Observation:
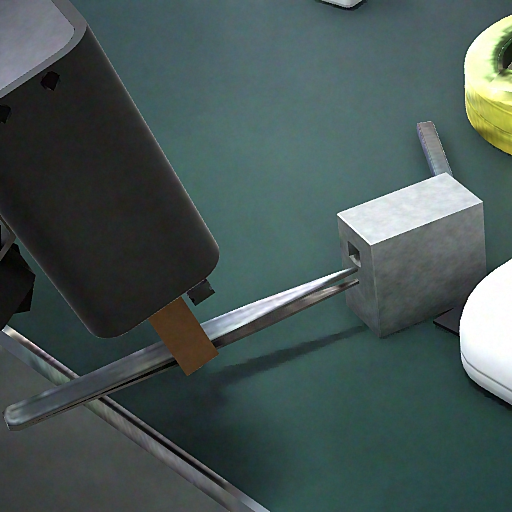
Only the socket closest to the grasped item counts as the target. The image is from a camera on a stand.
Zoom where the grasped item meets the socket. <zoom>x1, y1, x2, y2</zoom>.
<zoom>270, 210, 380, 320</zoom>
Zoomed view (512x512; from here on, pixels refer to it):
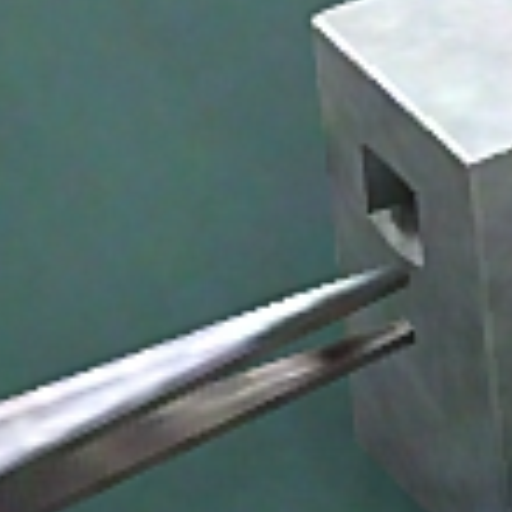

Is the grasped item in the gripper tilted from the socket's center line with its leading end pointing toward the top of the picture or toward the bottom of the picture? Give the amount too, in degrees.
up, 1°

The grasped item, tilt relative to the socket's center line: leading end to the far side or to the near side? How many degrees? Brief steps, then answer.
If it were straight, the grasped item would be seen about 69° from end-on
It's seen about 75° from end-on
Its tail end leans 75 - 69 = 6° to the far side, so its leading end points to the near side
Answer: near side, 6°

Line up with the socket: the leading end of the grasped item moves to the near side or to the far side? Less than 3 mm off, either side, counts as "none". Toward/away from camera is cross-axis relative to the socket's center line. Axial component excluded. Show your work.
Leading end at (407,301), socket at (392,207)
Gap along the axis ≈ 2.4 mm
Pushed straight in, it lands at (435,290)
Its miss has a component of 9.8 px to the near side
Scale that way ≈ 4.83 px/mm
Offset = 9.8 / 4.83 = 2.0 mm
Answer: none

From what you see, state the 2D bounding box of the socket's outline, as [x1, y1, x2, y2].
[360, 145, 422, 264]

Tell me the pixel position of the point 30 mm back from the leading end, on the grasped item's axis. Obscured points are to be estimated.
(49,451)

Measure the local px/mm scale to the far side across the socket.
4.8

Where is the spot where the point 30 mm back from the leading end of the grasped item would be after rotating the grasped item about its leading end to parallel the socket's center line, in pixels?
(56,439)
